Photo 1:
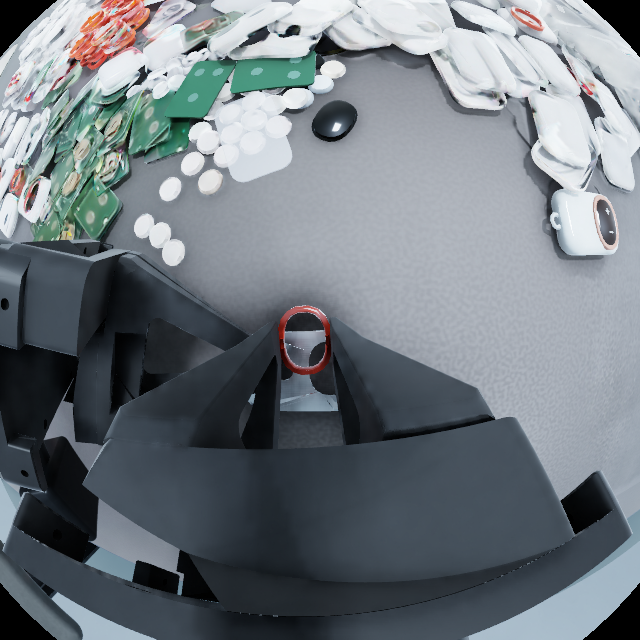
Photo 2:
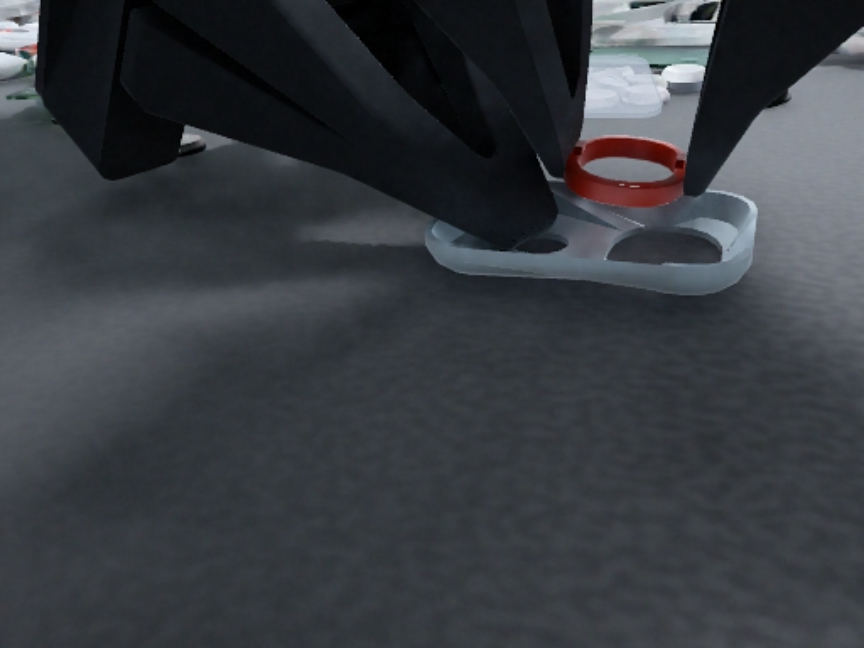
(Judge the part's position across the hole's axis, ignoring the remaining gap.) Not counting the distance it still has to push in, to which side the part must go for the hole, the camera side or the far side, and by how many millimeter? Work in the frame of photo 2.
To the camera side, 14.2 mm.
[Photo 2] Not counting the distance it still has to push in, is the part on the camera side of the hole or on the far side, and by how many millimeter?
On the far side, 14.2 mm.
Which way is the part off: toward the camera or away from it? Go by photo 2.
Away from the camera, 14.2 mm.
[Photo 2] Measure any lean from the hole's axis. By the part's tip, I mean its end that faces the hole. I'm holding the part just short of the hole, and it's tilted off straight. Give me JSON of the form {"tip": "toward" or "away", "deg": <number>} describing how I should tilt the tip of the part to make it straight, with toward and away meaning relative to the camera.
{"tip": "toward", "deg": 2}
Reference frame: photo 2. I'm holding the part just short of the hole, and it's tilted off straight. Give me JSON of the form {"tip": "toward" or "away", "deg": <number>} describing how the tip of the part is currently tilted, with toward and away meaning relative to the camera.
{"tip": "away", "deg": 2}
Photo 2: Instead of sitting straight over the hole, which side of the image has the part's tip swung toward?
Left
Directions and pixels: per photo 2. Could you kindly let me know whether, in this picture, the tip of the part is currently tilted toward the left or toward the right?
The tip is tilted toward the left.
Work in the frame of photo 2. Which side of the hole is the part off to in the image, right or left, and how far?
Right, 5.8 mm
